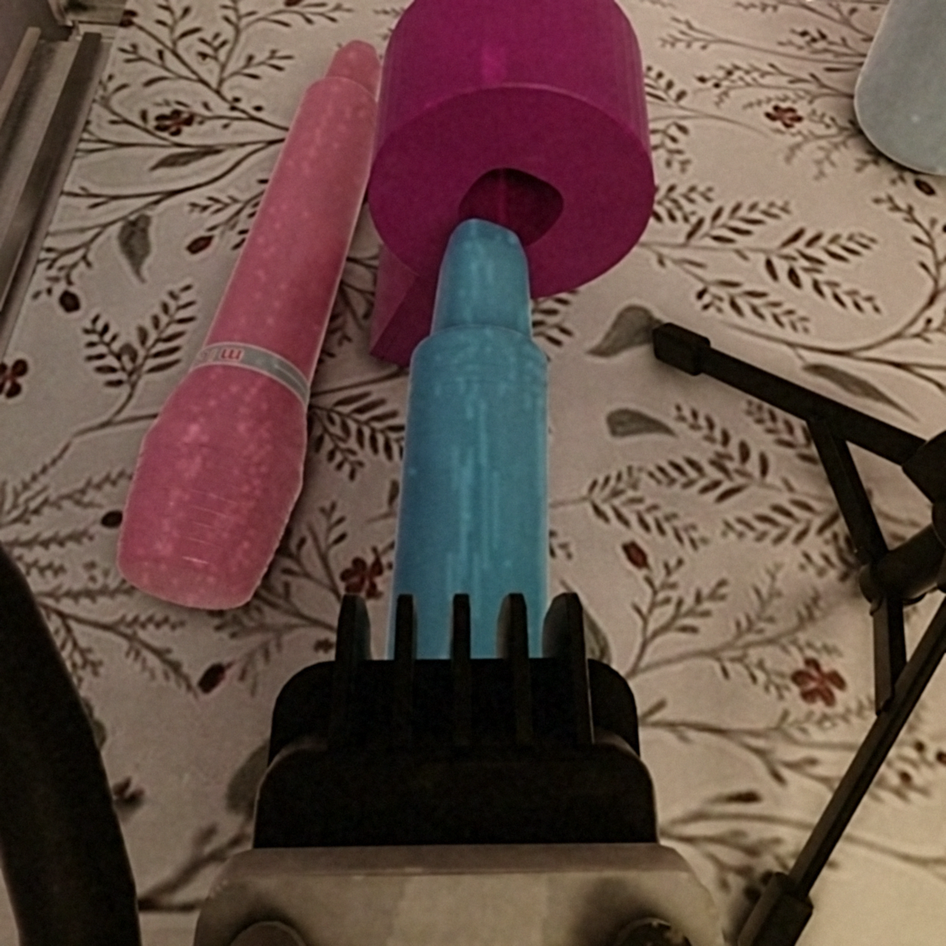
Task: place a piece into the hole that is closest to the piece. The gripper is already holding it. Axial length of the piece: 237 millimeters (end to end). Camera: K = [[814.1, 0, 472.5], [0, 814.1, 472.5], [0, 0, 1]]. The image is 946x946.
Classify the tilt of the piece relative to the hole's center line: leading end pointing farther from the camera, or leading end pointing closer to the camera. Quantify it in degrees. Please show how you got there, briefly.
Leading end at x=484, y=238
50 mm back along its center line: x=477, y=415
If it were straight, that would be at x=479, y=405
The difference has a component of 10.8 px farther from the camera
At about 2.34 px/mm, that's 10.8 / 2.34 = 4.6 mm
Its rear end leans asin(4.6 / 50) = 5° that way, so its leading end points closer to the camera
=> 5° closer

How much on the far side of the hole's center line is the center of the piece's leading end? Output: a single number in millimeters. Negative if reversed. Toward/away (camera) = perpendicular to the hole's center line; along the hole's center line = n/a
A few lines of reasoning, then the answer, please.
Leading end at x=484, y=238, hole at x=510, y=209
Gap along the axis ≈ 15.2 mm
Pushed straight in, it lands at x=486, y=195
Its miss has a component of 14.6 px closer to the camera
Scale that way ≈ 2.86 px/mm
Offset = 14.6 / 2.86 = 5.1 mm
=> -5.1

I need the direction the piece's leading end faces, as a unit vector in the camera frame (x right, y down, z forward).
[0.04, -0.92, 0.38]
